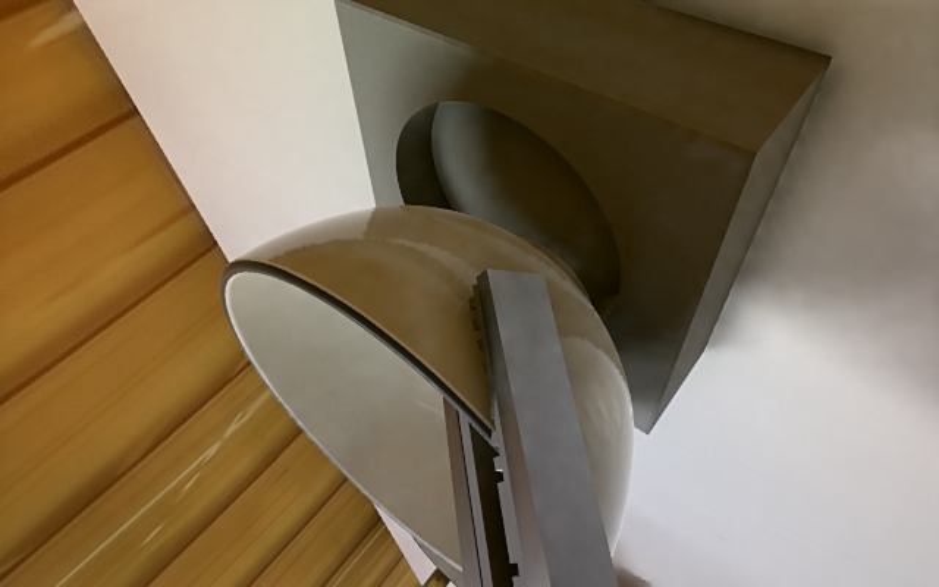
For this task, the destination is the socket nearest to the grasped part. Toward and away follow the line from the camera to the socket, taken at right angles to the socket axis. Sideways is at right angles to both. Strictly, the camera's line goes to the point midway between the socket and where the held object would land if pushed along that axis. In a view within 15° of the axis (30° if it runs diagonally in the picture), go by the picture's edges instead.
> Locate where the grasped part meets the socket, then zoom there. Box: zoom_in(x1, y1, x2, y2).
zoom_in(290, 0, 820, 530)
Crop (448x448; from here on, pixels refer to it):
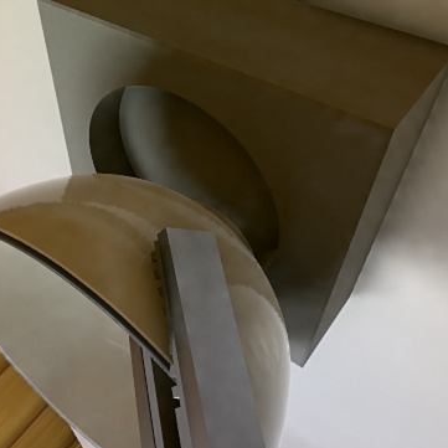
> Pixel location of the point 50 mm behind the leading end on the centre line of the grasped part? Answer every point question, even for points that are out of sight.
(111, 348)
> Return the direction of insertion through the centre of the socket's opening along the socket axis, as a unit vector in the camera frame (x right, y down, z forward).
[0.62, -0.62, 0.48]
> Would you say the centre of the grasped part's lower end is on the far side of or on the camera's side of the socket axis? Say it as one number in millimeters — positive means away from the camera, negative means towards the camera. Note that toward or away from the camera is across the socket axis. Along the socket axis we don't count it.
5.6
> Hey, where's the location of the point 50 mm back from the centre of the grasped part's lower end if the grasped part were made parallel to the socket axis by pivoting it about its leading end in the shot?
(110, 347)
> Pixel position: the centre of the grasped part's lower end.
(205, 245)
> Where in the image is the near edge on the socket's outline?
(228, 130)
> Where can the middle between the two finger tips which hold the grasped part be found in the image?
(166, 252)
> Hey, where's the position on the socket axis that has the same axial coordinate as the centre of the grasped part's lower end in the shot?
(170, 198)
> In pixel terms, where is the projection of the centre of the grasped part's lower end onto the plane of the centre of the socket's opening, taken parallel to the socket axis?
(209, 240)
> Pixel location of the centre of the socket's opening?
(175, 193)
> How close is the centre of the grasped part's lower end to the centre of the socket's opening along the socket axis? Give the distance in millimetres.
2.6 mm
